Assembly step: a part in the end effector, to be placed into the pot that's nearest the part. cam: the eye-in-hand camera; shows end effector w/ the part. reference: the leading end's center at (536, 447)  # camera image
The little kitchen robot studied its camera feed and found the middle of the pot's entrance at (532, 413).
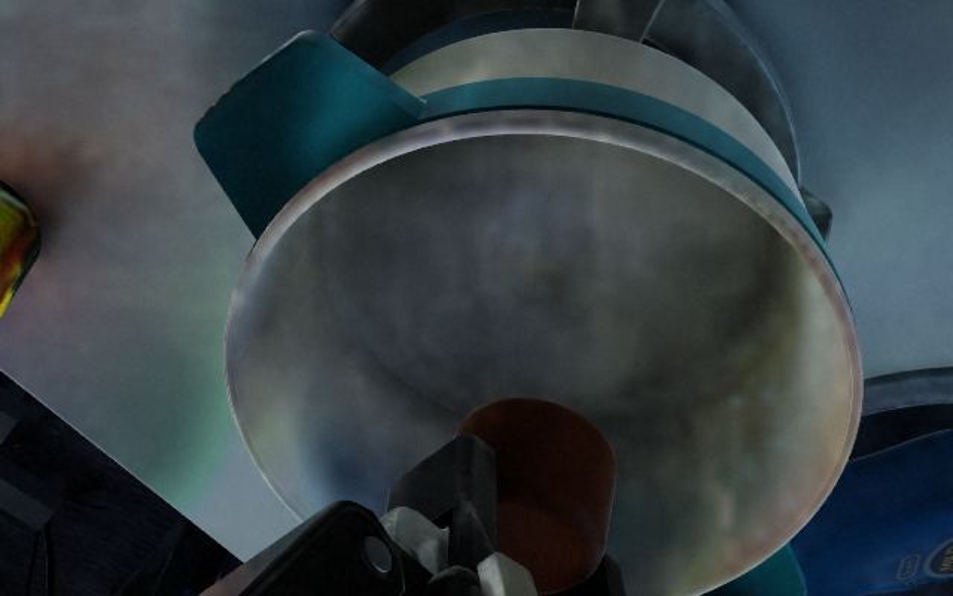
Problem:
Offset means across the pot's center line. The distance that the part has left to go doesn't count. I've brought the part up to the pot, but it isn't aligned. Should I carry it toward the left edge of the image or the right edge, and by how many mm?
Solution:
The left edge, 1 mm
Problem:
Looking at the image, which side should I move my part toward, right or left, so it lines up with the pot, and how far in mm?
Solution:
Left, 1 mm
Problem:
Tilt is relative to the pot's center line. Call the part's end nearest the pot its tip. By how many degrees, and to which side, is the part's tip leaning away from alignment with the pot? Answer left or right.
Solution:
6.0 degrees, right
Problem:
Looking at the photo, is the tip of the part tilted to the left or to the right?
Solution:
To the right.
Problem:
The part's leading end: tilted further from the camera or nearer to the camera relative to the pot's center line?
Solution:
Nearer
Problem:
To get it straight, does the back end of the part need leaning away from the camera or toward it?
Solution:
Toward the camera
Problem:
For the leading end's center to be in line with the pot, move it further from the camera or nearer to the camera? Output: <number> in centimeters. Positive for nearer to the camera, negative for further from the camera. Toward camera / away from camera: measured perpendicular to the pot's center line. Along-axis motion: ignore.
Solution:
0.0
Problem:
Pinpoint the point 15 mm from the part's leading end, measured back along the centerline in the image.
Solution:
(521, 510)
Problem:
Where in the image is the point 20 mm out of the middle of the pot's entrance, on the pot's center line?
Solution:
(524, 485)
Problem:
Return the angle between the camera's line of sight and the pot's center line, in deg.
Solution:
40.4°
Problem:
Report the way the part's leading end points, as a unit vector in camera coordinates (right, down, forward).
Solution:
[0.22, -0.63, 0.75]
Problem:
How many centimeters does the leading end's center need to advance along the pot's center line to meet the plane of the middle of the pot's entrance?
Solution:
1.0 cm
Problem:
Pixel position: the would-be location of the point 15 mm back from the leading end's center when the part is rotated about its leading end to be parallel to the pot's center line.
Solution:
(531, 505)
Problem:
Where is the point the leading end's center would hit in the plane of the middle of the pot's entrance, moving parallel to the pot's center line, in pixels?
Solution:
(540, 413)
